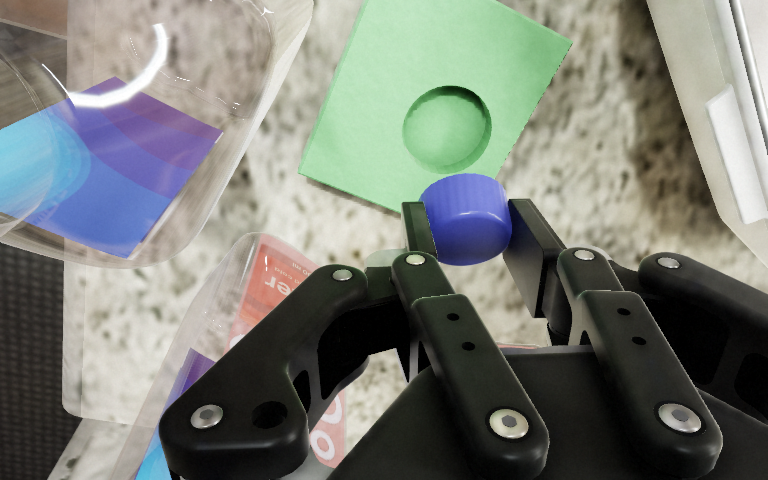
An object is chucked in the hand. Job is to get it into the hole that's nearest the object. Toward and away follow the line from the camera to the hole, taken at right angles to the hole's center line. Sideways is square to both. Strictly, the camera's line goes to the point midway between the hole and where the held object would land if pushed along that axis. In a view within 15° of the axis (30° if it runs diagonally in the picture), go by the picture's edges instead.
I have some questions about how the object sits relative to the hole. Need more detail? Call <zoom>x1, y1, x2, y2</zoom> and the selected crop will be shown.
<zoom>290, 50, 580, 340</zoom>
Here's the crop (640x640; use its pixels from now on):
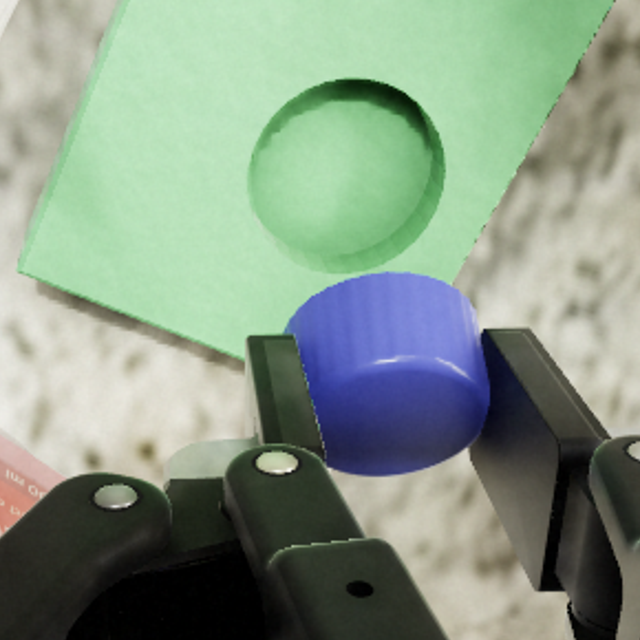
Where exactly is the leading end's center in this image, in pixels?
[378, 340]
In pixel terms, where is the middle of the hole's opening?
[346, 180]
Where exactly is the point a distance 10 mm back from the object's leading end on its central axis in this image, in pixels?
[386, 390]
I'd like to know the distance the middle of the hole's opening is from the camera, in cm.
20.3 cm
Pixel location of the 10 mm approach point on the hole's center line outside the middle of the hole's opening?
[356, 197]
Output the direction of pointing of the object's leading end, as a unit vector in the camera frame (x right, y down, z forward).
[-0.03, -0.80, 0.59]
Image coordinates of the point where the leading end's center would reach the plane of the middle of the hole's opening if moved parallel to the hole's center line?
[345, 271]
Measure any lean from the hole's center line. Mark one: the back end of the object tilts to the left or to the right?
left
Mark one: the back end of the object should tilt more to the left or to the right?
right
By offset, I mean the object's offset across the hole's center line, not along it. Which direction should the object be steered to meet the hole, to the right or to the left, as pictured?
It should be steered to the right.
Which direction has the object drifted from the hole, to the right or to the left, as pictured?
It has drifted to the left.
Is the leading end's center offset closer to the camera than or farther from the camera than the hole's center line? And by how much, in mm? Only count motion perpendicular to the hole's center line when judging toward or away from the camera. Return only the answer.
15 mm farther
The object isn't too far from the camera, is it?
Yes, it is.
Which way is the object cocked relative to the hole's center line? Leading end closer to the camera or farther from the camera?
Closer
